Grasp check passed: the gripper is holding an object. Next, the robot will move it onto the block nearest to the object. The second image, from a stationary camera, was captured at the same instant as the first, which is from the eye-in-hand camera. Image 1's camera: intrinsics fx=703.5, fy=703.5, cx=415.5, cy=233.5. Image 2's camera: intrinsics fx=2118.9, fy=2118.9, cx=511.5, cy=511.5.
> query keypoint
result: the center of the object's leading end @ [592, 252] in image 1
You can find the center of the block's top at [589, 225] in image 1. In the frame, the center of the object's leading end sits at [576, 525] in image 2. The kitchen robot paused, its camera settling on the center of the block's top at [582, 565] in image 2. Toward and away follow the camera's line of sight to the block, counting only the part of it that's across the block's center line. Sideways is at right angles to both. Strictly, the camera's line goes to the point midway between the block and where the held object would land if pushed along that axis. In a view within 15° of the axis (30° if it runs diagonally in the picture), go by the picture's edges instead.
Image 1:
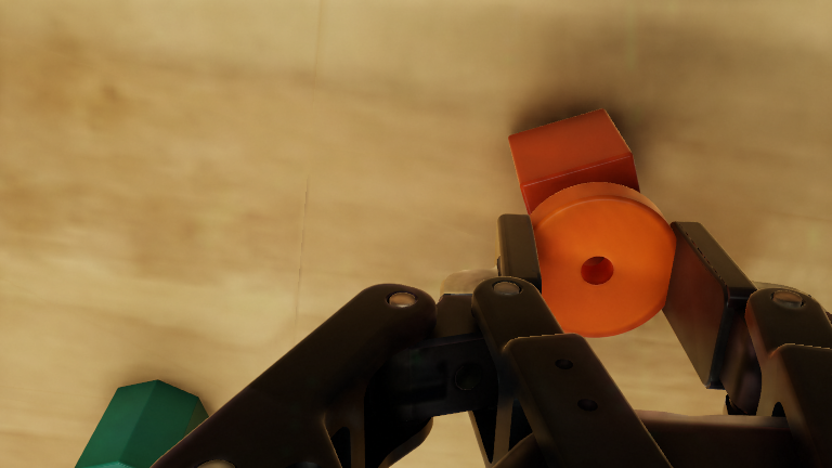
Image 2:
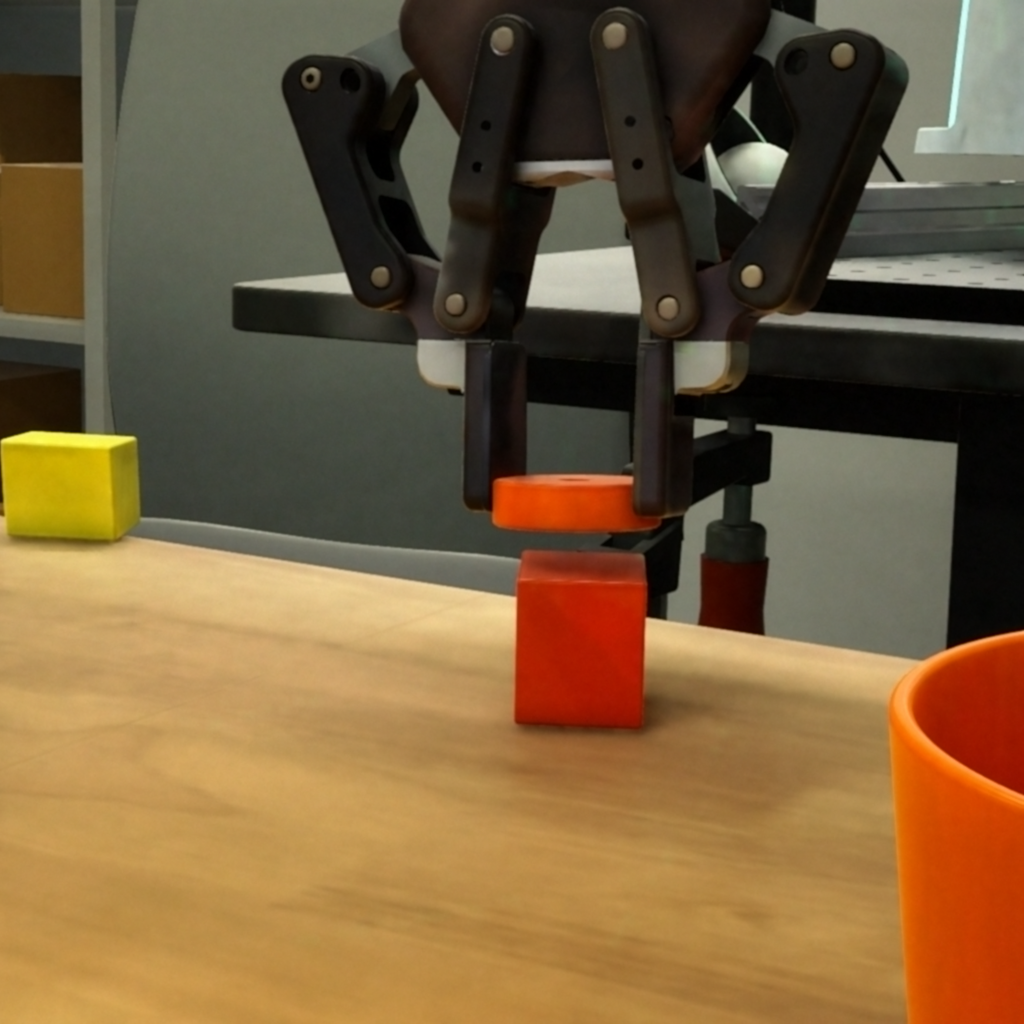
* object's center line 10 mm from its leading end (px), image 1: [599, 271]
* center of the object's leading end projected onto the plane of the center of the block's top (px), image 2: [575, 566]
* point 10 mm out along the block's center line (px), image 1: [597, 245]
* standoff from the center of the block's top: 9 mm
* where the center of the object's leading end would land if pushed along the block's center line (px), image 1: [584, 233]
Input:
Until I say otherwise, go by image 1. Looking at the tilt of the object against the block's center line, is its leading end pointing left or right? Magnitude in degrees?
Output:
1 degree right
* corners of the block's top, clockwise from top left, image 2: [521, 547], [644, 552], [647, 583], [516, 579]
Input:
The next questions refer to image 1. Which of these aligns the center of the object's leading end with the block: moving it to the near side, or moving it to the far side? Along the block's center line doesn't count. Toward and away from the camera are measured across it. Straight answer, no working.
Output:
near side
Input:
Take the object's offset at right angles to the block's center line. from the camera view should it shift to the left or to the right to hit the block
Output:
to the right
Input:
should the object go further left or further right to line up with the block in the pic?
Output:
further right
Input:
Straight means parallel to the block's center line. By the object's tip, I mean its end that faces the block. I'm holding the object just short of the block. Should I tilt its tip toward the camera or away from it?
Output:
Toward the camera.
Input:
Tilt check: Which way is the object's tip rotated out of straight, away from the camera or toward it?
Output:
The tip is rotated 7° away from the camera.
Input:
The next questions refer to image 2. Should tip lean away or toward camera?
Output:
away
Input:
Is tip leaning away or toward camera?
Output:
toward
